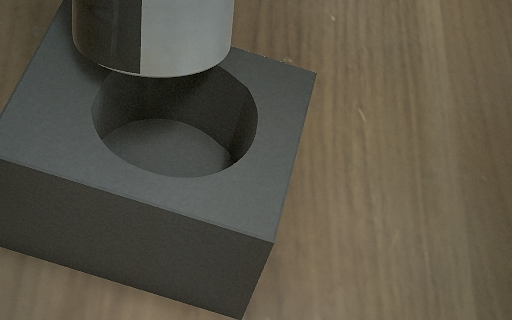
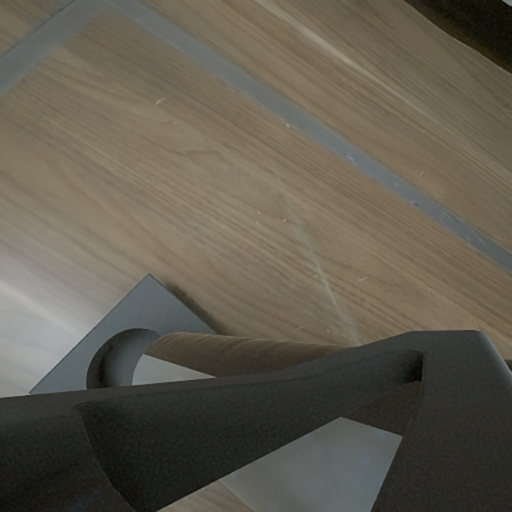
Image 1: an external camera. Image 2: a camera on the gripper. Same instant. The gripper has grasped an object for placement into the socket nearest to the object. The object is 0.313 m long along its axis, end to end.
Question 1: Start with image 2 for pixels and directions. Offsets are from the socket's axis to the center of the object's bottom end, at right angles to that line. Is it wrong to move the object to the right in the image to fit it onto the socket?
Yes
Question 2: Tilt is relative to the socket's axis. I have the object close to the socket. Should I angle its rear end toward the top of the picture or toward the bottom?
Top
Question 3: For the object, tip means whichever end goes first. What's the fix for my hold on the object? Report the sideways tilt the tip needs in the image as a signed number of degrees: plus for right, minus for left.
18.9°
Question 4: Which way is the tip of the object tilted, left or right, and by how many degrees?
Left, 18.9 degrees
